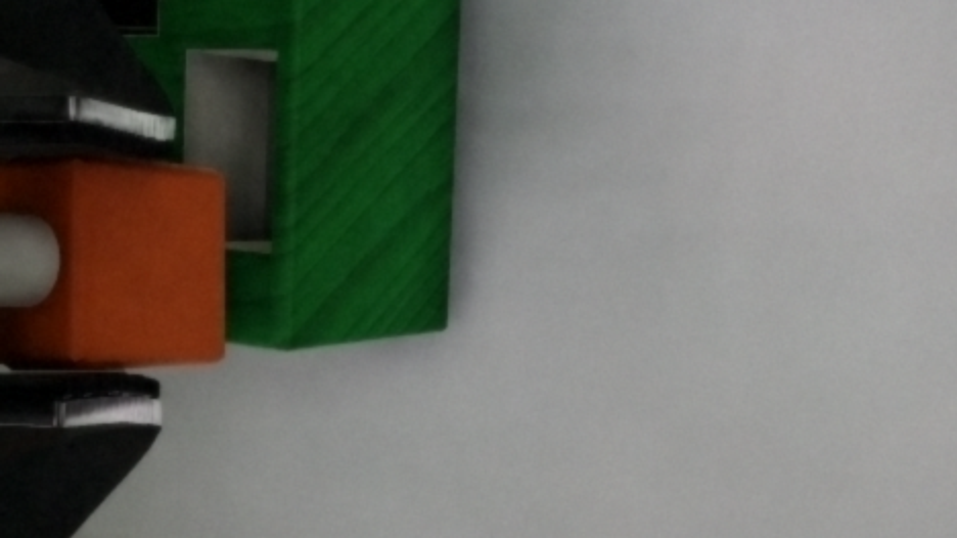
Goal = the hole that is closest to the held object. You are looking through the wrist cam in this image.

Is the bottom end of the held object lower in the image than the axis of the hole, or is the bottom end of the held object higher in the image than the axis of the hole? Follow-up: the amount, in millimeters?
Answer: lower, 15.1 mm
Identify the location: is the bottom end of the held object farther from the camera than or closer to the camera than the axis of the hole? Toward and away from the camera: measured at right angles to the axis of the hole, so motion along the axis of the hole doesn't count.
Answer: closer
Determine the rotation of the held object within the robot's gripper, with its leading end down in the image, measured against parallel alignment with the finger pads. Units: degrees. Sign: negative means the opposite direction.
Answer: 0.1
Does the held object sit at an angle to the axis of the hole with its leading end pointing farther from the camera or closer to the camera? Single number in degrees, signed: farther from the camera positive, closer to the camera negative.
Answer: 1.2
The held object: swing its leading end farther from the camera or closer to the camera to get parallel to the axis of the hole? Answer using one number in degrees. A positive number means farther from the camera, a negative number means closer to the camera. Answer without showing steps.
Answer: -1.2
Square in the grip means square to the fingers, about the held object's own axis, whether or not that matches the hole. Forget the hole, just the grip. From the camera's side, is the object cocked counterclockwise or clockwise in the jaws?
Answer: counterclockwise
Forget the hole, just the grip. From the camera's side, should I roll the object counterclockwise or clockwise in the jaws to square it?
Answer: clockwise
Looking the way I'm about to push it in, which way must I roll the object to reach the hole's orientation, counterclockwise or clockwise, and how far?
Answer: Clockwise, 6.5°.
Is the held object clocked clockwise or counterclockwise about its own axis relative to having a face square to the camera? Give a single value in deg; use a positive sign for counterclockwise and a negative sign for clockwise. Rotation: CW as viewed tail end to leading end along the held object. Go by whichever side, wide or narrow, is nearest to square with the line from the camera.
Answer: 3.9
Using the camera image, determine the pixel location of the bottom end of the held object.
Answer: (194, 268)
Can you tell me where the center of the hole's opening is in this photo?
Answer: (223, 149)
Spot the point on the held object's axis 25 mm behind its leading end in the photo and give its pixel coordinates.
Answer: (21, 260)
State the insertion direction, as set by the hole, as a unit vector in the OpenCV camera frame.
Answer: [0.47, -0.04, 0.88]
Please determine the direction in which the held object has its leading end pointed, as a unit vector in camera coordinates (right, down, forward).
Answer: [0.45, 0.03, 0.89]
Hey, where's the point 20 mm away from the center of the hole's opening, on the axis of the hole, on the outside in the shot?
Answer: (97, 143)
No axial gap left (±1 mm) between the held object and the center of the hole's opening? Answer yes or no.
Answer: no
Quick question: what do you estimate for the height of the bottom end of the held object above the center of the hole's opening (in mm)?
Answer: 8.6 mm
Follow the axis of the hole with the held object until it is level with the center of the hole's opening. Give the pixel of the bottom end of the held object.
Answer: (244, 266)
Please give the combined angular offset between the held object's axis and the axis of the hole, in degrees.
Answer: 4.5 degrees
